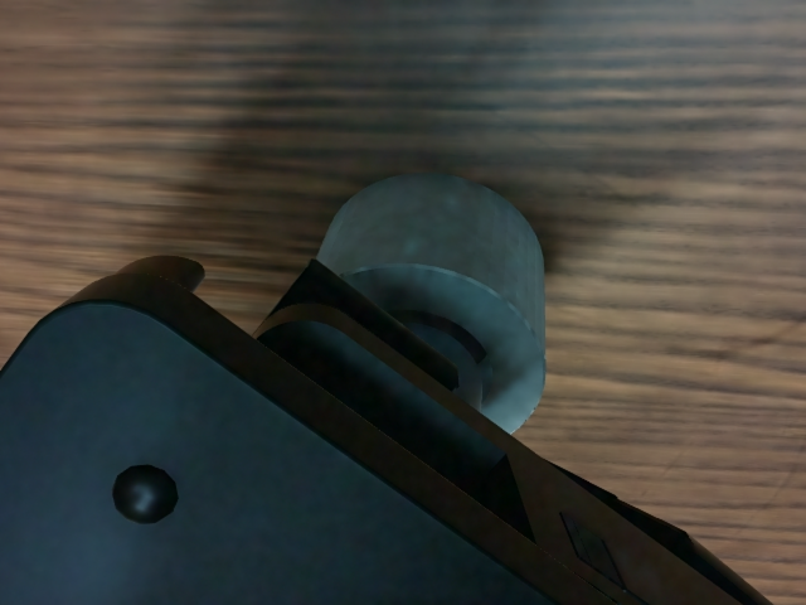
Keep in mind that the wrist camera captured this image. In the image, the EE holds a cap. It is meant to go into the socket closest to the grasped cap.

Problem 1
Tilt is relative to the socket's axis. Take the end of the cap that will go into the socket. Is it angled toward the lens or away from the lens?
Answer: Away from the lens
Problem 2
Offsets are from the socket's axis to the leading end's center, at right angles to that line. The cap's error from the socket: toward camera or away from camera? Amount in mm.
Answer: Toward camera, 1.8 mm.
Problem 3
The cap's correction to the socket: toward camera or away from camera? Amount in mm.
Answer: Away from camera, 1.8 mm.
